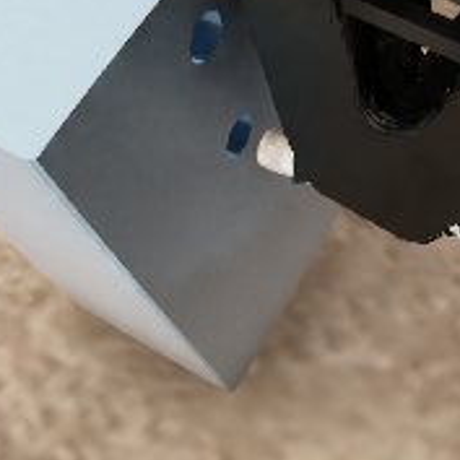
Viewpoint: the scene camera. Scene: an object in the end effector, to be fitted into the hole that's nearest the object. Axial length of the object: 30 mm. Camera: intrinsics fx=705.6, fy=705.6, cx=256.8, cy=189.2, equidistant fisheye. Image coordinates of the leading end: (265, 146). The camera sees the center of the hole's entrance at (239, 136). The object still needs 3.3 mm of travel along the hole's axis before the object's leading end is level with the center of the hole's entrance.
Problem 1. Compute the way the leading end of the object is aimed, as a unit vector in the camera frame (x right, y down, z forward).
[-0.86, -0.32, 0.39]
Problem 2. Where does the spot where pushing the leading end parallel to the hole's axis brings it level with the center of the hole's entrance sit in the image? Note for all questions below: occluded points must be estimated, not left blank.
(240, 136)
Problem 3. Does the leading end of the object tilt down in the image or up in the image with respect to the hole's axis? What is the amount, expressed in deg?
3° down
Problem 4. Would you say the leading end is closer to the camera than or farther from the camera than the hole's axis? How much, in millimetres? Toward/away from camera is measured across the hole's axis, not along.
0.3 mm farther
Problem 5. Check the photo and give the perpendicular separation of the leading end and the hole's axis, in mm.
0.3
